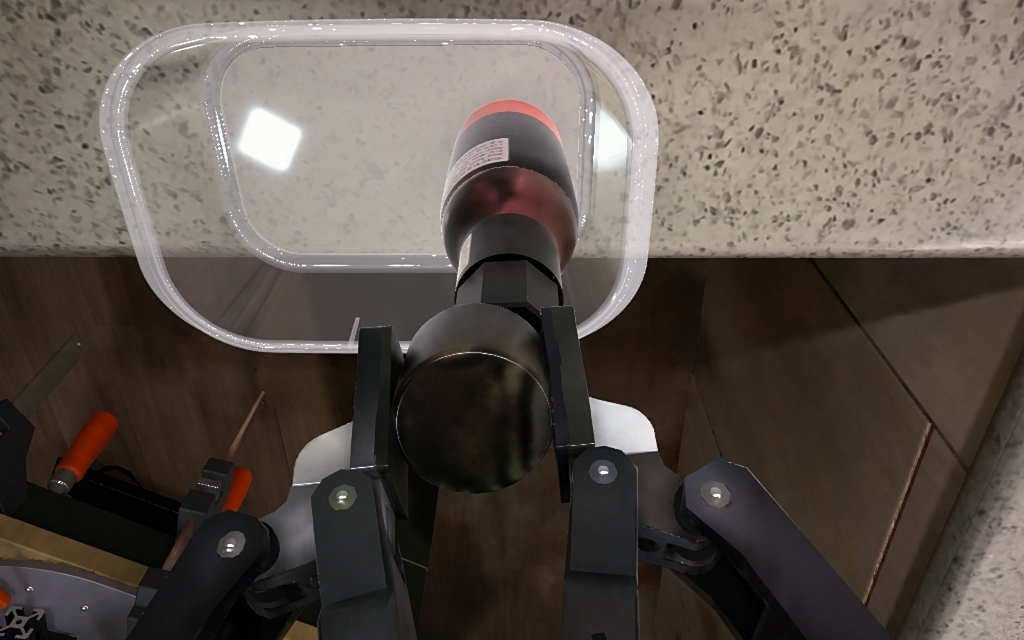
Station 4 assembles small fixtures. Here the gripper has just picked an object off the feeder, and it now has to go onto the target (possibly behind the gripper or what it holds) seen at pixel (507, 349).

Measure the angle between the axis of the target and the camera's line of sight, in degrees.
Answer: 34 deg
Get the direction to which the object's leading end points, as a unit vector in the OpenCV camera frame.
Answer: [-0.02, -0.37, 0.93]
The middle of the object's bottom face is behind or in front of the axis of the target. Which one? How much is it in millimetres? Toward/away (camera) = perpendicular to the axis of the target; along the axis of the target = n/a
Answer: in front, 2 mm
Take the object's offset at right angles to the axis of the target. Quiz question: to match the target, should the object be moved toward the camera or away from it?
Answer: Away from it
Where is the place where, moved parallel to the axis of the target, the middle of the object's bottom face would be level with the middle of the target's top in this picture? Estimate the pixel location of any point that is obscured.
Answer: (479, 341)
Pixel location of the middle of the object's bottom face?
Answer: (477, 371)
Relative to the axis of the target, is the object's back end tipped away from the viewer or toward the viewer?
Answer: toward
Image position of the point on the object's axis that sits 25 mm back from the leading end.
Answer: (474, 425)
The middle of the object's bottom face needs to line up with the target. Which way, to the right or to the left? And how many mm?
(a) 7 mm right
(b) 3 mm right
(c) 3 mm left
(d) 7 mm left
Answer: a
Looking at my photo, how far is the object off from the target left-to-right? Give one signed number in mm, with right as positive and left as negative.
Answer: -7 mm
